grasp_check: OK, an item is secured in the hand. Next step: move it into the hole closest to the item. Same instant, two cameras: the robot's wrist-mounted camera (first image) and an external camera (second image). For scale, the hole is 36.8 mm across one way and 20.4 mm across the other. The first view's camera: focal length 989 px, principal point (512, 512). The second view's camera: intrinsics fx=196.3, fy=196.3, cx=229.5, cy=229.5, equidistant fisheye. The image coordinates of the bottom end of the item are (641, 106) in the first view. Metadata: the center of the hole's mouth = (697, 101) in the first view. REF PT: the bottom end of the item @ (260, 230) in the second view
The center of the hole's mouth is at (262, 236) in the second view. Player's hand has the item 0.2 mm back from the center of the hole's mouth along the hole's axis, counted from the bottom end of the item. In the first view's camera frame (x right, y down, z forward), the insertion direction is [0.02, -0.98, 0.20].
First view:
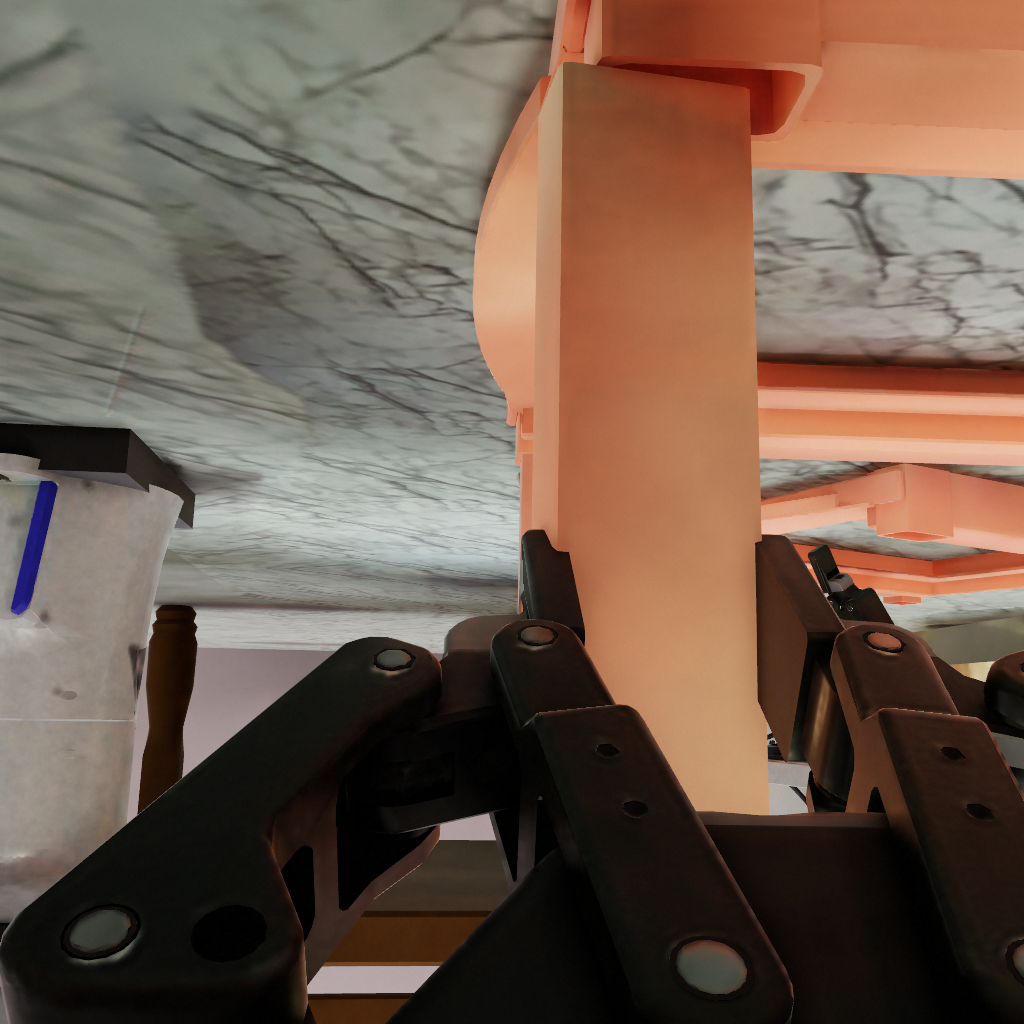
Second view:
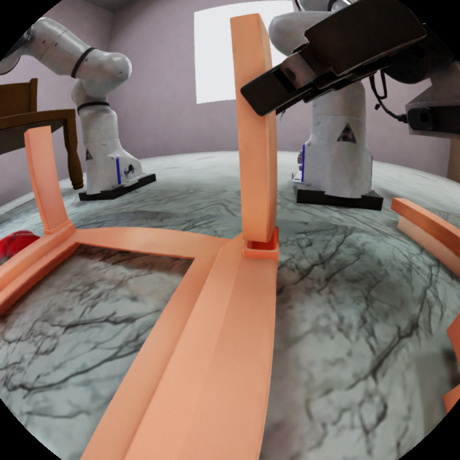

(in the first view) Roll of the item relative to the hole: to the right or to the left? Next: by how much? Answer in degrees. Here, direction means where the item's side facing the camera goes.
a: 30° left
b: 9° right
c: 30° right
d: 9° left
b
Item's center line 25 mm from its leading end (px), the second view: (260, 199)
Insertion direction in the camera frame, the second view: [0.04, 0.90, 0.43]
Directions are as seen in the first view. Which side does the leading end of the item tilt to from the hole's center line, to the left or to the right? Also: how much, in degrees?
0°
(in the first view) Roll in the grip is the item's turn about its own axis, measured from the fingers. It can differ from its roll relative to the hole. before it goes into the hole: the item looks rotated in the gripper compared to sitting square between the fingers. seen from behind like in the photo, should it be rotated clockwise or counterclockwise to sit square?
counterclockwise
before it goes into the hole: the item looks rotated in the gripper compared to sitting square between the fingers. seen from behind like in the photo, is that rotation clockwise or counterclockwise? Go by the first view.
clockwise
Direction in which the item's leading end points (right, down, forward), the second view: [0.06, 0.90, 0.43]
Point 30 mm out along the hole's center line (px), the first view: (700, 250)
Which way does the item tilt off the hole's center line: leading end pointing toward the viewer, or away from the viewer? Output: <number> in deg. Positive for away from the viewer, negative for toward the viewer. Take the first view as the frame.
-1
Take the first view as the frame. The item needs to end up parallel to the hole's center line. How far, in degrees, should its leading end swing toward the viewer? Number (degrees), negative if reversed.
-1
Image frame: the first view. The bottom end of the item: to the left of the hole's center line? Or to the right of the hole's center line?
Left
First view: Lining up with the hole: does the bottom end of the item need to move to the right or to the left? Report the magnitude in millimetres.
10.5 mm right
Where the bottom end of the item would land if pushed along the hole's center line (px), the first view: (641, 105)
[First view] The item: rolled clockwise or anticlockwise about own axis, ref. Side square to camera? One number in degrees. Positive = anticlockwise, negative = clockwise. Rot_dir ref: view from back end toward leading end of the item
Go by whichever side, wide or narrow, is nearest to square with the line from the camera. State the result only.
-19
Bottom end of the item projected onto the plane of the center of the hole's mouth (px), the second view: (260, 230)
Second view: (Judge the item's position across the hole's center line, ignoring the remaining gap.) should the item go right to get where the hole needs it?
yes
